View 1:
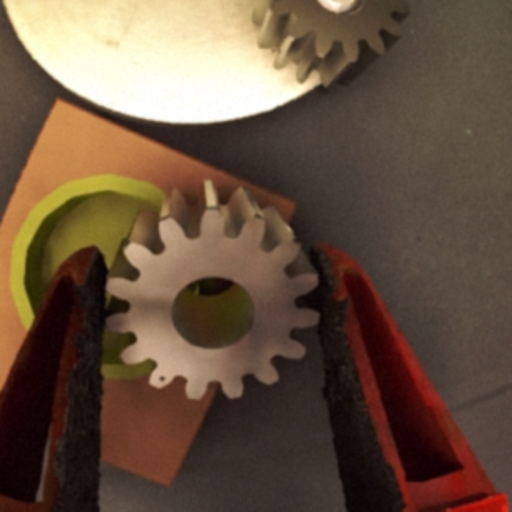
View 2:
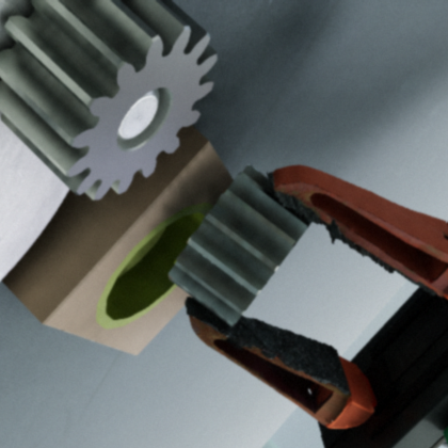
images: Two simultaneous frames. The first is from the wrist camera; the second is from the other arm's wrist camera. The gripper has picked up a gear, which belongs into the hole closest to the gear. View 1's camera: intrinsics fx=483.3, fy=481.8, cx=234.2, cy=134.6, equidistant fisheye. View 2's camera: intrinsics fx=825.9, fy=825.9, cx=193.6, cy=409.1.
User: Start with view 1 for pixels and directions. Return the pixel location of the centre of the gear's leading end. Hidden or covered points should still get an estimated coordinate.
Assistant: [208, 266]
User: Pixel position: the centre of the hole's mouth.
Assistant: [108, 279]
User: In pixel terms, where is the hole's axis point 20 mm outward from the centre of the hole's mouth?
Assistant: [91, 289]
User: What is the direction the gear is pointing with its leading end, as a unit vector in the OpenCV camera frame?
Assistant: [-0.09, -0.10, 0.99]
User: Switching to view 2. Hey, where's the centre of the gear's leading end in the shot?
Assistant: [208, 222]
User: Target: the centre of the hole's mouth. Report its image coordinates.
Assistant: [158, 268]
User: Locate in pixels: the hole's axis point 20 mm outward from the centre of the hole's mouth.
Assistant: [200, 309]
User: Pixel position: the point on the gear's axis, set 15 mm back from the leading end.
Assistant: [247, 251]
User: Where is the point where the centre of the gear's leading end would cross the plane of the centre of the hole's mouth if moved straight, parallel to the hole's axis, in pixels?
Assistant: [193, 207]
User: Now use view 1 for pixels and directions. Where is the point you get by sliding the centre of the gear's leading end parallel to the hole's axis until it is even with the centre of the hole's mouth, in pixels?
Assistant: [207, 264]
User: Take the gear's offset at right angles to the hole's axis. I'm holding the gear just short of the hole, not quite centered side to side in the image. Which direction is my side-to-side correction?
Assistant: Leftward.
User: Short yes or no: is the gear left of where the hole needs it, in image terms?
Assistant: No
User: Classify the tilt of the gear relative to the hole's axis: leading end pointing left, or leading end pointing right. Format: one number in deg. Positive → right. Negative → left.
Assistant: -0.7
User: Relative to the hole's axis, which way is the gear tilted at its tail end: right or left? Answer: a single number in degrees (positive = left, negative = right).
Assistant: -0.7
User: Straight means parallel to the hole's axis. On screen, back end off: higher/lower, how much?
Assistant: Lower, 16.2°
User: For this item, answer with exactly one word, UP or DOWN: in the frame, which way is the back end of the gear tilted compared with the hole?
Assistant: DOWN
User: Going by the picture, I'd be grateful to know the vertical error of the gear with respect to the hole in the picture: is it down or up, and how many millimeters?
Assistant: Up, 4.4 mm
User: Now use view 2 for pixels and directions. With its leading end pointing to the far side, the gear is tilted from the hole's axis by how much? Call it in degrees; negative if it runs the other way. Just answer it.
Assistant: -14.6
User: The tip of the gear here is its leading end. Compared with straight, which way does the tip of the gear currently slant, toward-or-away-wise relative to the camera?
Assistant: Toward the camera
